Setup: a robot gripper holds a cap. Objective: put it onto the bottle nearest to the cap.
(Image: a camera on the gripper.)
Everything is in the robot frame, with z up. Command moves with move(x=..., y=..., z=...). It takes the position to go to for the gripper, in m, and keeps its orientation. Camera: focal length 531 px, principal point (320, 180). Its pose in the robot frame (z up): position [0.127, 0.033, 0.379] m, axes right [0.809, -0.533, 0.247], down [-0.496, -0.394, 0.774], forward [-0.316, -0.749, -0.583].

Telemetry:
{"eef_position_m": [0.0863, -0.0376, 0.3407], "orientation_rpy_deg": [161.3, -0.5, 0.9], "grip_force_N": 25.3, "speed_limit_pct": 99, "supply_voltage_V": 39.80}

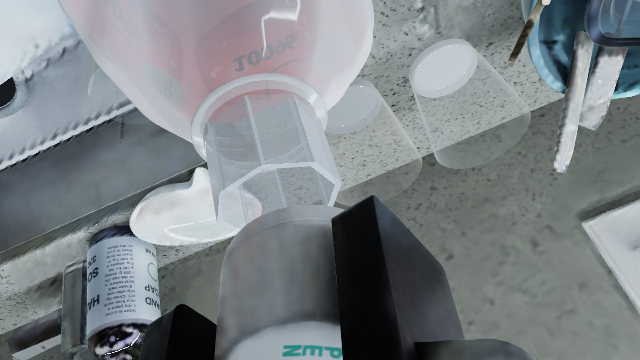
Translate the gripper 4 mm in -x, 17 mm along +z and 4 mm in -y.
move(x=0.0823, y=-0.0416, z=0.3577)

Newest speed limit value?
99%

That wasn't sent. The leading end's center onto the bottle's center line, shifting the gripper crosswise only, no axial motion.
move(x=0.0819, y=-0.0402, z=0.3407)
